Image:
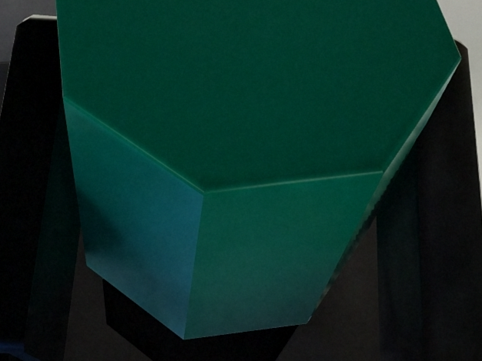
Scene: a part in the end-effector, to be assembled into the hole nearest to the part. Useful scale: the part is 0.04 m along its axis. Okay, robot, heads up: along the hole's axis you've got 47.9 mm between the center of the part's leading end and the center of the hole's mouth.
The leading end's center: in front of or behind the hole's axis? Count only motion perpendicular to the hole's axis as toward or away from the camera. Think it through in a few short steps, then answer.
Leading end at (219, 196), hole at (206, 268)
Gap along the axis ≈ 47.9 mm
Pushed straight in, it lands at (192, 306)
Its miss has a component of 41.0 px toward the viewer
Scale that way ≈ 5.19 px/mm
Offset = 41.0 / 5.19 = 7.9 mm
So: in front
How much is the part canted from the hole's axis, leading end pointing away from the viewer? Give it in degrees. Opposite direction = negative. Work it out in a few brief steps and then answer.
Leading end at (219, 196)
30 mm back along its center line: (241, 69)
If it were straight, that would be at (248, 75)
The difference has a component of 4.5 px away from the viewer
At about 7.79 px/mm, that's 4.5 / 7.79 = 0.6 mm
Its tail end leans asin(0.6 / 30) = 1° that way, so its leading end points toward the viewer
So: -1
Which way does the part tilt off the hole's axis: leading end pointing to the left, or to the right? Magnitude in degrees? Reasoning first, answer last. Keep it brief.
Leading end at (219, 196)
30 mm back along its center line: (241, 69)
If it were straight, that would be at (248, 75)
The difference has a component of 8.2 px to the left
At about 9.5 px/mm, that's 8.2 / 9.5 = 0.9 mm
Its tail end leans asin(0.9 / 30) = 2° that way, so its leading end points to the right
So: 2° right
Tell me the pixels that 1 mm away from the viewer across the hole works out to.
5.0
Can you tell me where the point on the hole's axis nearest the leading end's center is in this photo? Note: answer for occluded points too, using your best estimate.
(236, 148)
